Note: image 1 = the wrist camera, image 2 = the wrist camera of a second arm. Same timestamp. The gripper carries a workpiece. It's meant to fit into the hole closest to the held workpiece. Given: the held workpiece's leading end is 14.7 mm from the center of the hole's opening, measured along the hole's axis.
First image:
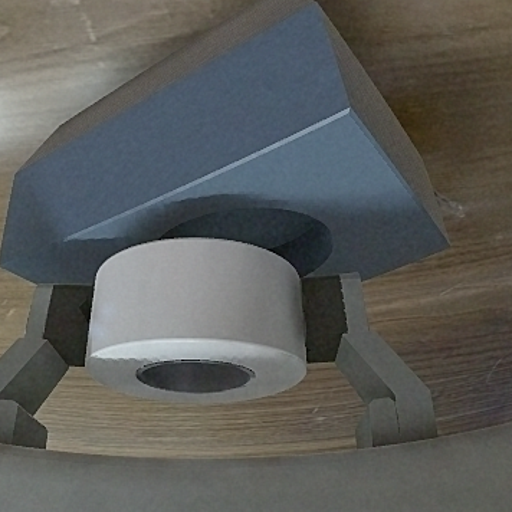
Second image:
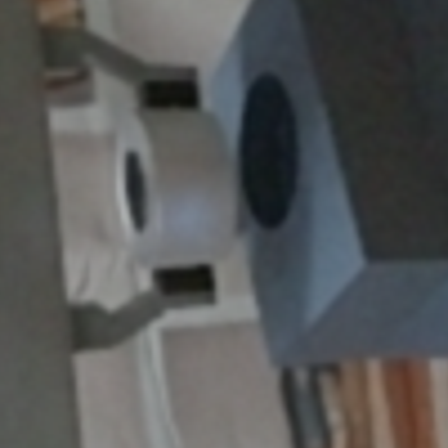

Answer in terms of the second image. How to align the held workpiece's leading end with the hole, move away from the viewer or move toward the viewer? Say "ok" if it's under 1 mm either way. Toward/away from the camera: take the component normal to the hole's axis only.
Toward
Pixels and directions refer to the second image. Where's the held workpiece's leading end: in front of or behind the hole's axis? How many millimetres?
Behind, 12.6 mm
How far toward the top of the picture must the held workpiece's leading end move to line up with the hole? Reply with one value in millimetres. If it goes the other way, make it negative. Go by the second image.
+12.5
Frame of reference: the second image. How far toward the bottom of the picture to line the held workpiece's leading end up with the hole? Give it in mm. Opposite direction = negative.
-12.5
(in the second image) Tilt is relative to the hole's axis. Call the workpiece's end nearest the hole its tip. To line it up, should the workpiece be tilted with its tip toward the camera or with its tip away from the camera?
Tilt it 2° with its tip away from the camera.
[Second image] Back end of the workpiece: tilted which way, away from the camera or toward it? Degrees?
Away from the camera, 2°
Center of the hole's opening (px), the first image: (242, 256)
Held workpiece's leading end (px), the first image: (197, 288)
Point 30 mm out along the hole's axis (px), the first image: (251, 353)
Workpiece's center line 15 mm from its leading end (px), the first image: (196, 341)
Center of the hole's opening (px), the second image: (267, 152)
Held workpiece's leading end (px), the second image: (212, 187)
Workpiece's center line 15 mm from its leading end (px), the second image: (166, 188)
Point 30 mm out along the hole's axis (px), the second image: (176, 149)
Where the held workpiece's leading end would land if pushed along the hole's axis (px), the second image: (254, 187)
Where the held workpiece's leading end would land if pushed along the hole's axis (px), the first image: (196, 240)
